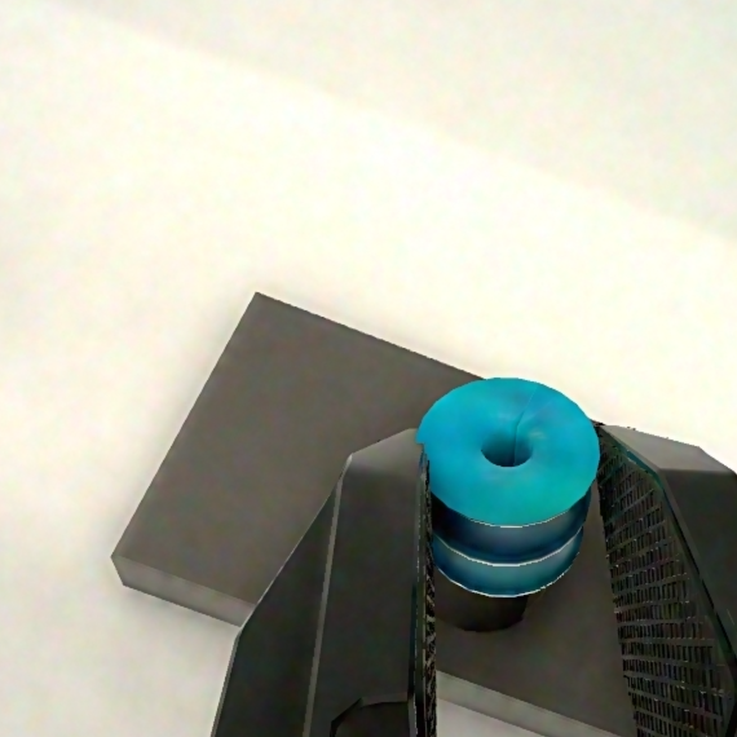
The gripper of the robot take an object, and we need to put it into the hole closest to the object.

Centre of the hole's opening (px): x=477, y=556
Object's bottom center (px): x=501, y=524
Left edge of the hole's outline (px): x=402, y=551
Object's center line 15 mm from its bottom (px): x=506, y=452
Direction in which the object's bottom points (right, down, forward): [0.00, 0.62, 0.78]
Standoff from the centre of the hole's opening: 12.8 mm
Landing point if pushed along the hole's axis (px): x=477, y=556
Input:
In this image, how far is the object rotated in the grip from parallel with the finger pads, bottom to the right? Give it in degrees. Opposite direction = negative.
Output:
0.6
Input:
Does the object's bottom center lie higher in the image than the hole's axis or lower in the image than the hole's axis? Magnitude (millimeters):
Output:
0.0 mm
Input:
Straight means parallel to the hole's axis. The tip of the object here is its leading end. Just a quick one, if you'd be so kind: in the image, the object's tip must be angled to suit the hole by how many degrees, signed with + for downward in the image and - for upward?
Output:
-10.9°
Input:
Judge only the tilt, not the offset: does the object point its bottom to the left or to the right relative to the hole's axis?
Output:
Right
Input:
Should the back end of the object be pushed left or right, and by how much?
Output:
Right, 12.5°
